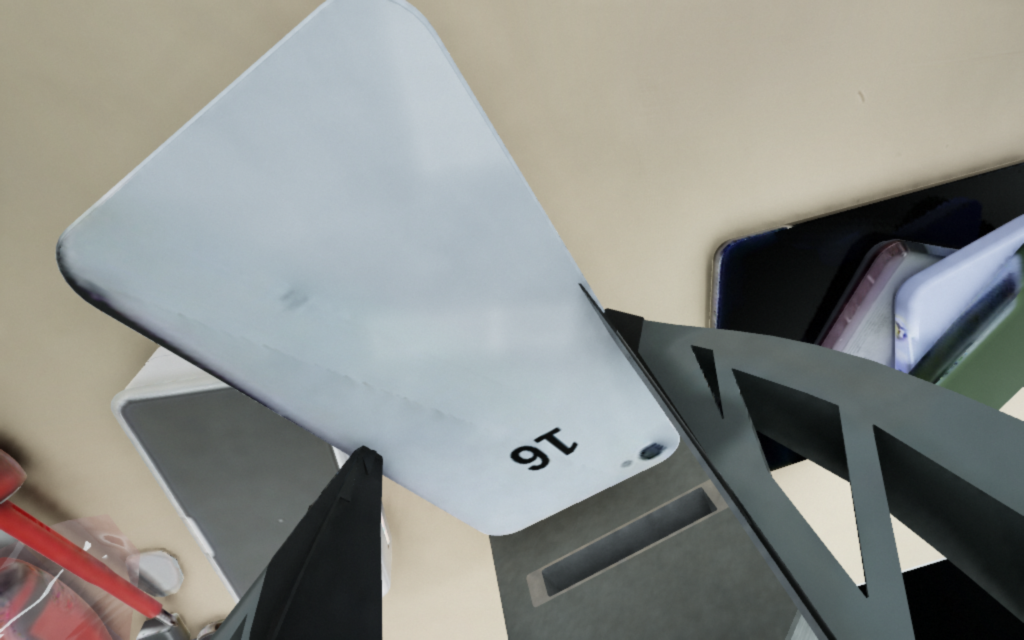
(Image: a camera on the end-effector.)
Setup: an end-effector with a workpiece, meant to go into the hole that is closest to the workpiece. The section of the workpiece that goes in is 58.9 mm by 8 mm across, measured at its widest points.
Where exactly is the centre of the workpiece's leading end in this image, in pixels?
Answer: (583, 485)
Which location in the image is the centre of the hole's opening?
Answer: (626, 541)
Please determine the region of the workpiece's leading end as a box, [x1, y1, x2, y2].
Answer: [503, 431, 674, 537]
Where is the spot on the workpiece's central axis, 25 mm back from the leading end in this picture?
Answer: (539, 445)
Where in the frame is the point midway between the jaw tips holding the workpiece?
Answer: (470, 371)
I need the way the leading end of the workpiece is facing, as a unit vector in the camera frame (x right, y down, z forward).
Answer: [0.51, 0.62, 0.59]
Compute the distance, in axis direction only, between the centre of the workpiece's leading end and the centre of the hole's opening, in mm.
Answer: 36.1
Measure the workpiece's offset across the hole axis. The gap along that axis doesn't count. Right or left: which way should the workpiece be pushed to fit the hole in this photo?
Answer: It should be pushed to the right.
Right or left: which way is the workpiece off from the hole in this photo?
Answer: It's off to the left.
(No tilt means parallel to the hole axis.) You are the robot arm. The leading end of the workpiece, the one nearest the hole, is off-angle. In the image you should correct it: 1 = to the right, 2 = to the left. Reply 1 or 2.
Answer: 2
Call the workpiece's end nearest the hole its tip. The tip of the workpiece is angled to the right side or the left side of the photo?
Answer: It is angled to the right side.
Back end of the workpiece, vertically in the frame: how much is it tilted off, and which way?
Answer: 7°, down
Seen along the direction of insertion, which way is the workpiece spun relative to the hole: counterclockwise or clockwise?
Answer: It's spun clockwise.
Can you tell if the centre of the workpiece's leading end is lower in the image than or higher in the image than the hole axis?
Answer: lower
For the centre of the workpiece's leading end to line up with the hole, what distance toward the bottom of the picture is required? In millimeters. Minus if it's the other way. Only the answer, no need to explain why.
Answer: -1.1
